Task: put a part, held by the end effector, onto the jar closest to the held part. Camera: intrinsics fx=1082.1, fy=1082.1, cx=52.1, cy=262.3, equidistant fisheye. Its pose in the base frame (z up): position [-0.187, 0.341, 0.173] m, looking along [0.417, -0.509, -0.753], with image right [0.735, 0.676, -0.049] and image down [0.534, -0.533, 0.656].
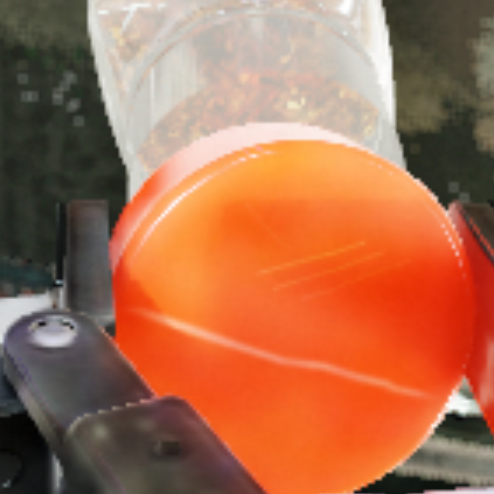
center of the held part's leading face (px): (272, 294)
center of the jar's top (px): (268, 192)
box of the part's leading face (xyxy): [101, 122, 436, 452]
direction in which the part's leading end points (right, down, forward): [0.03, -0.25, 0.97]
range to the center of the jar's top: 19.5 cm
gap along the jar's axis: 26 mm
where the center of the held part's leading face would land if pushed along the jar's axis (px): (257, 195)

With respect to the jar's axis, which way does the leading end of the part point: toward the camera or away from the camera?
away

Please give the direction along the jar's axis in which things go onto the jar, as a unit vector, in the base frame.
[0.00, 0.00, -1.00]

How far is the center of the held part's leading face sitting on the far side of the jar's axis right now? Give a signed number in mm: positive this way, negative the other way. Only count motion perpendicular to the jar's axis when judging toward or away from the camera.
0

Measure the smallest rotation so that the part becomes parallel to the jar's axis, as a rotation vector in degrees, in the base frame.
[20, 17, 0]

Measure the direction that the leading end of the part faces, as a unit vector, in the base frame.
[0.29, -0.34, -0.89]
